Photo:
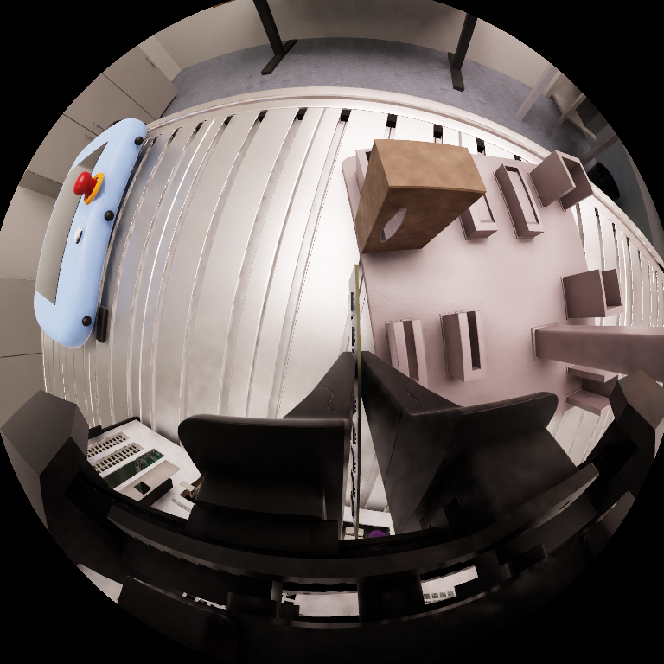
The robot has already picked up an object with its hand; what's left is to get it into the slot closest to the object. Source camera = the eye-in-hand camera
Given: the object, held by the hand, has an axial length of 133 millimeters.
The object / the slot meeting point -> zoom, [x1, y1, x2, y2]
[230, 190, 570, 530]
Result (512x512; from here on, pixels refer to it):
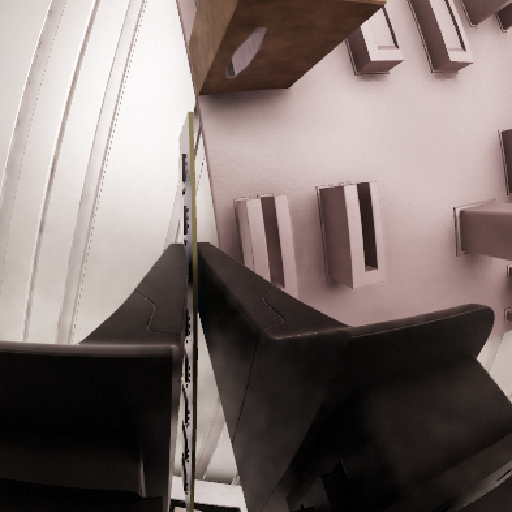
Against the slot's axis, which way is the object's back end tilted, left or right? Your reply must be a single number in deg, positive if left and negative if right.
6
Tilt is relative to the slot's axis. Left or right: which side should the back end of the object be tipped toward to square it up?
Right
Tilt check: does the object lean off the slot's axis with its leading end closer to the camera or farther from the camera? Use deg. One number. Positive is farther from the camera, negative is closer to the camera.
4
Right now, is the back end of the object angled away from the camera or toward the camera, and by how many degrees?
Toward the camera, 4 degrees
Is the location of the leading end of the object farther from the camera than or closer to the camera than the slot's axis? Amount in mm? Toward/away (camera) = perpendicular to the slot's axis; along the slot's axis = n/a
farther, 2.9 mm
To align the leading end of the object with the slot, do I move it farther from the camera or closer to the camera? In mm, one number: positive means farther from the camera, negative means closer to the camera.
-2.9
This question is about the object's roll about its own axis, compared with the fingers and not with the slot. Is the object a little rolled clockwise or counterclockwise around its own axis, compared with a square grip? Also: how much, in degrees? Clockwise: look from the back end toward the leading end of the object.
clockwise, 1°
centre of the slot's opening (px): (243, 57)
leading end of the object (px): (184, 125)
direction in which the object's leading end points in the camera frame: [-0.02, -1.00, 0.03]
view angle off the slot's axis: 68°
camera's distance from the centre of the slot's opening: 11.4 cm
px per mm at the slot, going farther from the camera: 1.2
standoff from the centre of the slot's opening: 18.0 mm
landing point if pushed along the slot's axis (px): (175, 72)
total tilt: 8°
